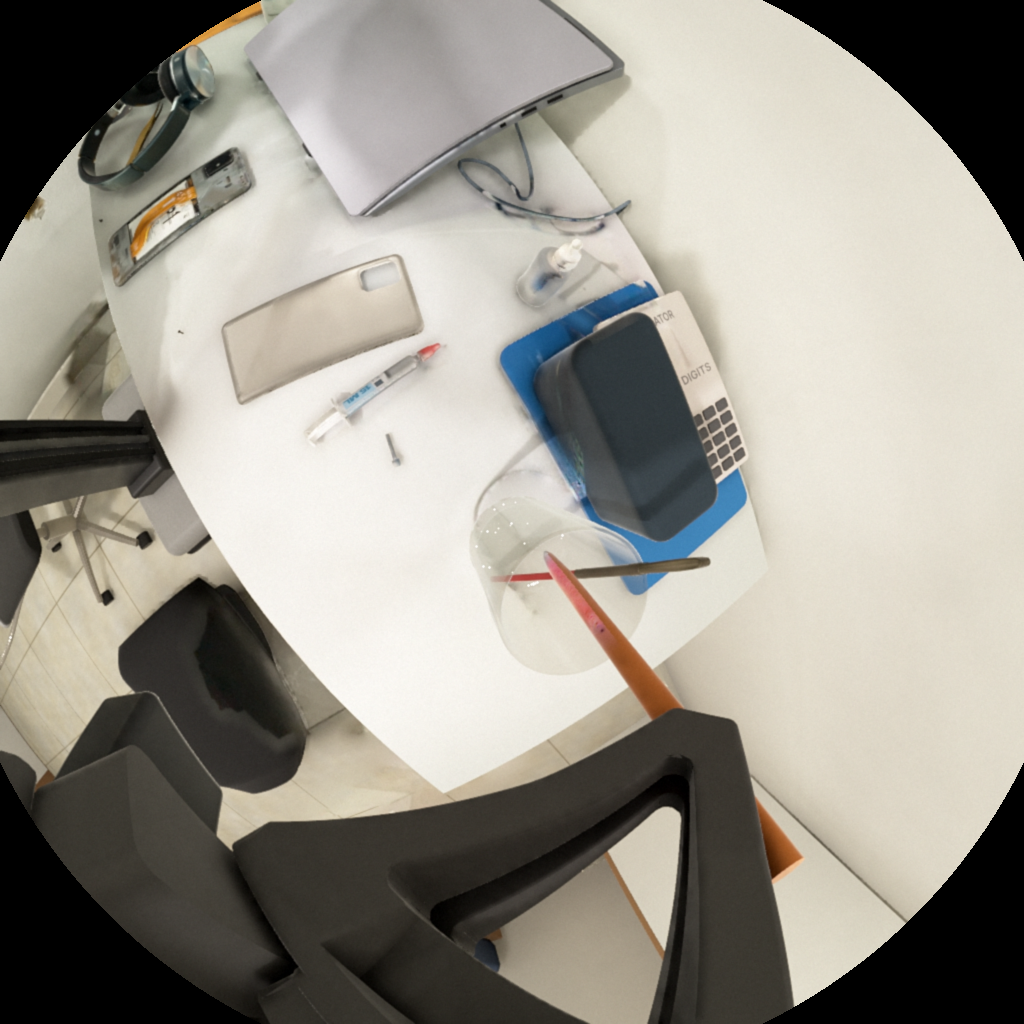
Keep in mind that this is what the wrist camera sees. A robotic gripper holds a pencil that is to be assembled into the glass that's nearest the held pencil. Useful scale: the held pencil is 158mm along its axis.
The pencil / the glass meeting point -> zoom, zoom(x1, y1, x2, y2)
zoom(370, 310, 890, 830)
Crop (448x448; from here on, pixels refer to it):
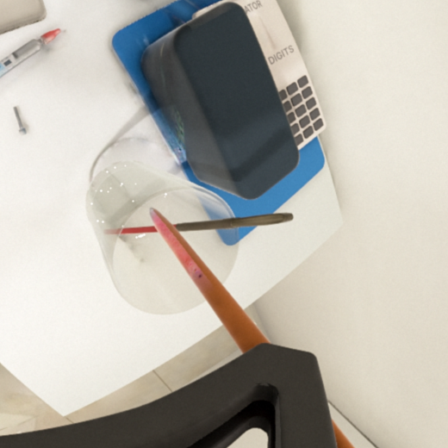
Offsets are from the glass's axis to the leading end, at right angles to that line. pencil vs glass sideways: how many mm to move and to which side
18.2 mm, right
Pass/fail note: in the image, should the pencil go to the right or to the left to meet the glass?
To the right
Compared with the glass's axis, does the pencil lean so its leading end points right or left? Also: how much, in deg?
Right, 3.7°
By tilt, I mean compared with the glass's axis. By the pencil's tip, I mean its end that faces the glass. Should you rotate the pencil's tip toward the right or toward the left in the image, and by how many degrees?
Toward the left, 3.7°
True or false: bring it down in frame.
True
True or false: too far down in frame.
False
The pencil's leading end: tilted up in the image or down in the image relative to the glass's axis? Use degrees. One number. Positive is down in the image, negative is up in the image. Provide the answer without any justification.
-3.0
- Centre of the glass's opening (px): (179, 255)
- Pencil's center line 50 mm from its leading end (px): (180, 248)
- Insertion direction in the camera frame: [-0.23, -0.17, 0.96]
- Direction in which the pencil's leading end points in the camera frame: [-0.17, -0.23, 0.96]
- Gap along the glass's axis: 0.3 mm
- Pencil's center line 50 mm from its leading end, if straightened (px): (188, 241)
